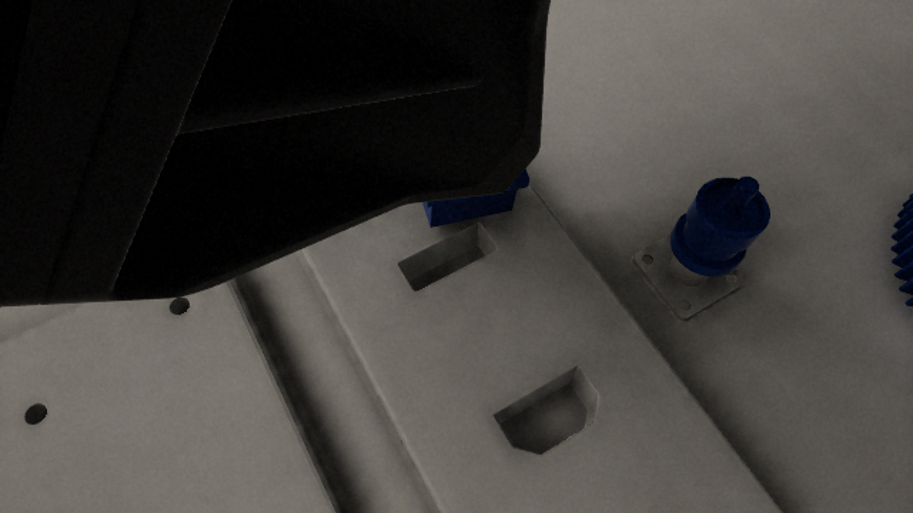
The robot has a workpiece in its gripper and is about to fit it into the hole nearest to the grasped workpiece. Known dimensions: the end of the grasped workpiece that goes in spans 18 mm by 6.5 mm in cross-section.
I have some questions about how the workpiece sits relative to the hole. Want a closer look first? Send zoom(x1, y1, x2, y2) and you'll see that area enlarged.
zoom(320, 80, 600, 360)
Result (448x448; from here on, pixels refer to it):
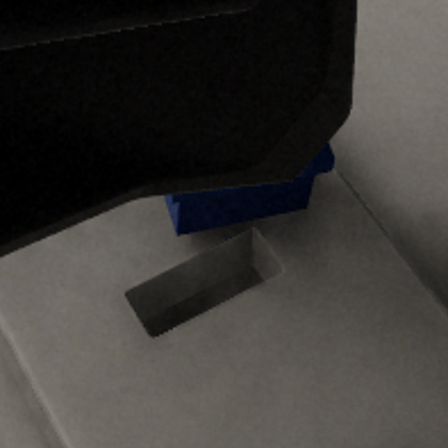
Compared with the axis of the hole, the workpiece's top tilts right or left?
Right
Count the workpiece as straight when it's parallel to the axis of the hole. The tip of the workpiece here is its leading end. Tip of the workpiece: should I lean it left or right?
Right.
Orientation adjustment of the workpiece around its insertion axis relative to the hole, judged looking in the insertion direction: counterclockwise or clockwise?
counterclockwise
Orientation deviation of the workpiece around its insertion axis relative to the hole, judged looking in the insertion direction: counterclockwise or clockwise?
clockwise
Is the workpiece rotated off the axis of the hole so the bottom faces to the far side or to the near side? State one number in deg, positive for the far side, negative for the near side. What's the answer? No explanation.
-2.9
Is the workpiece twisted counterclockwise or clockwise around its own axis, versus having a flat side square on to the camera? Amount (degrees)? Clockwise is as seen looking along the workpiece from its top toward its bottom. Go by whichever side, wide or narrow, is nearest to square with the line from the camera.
Counterclockwise, 23.9°
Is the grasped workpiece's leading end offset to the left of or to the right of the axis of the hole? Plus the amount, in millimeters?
Right, 4.0 mm
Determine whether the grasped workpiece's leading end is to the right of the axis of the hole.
Yes
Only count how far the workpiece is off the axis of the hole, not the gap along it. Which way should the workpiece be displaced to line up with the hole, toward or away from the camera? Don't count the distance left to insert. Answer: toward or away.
toward
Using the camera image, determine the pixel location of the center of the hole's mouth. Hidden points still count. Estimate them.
(205, 281)
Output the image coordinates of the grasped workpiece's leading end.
(235, 202)
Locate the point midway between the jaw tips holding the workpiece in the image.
(295, 103)
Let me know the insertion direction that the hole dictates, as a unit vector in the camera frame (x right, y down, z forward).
[0.00, 0.47, 0.88]
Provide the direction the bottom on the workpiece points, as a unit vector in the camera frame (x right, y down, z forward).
[-0.07, 0.51, 0.86]
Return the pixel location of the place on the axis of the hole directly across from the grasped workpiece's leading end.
(204, 277)
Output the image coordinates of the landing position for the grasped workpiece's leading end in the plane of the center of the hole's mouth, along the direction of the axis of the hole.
(235, 205)
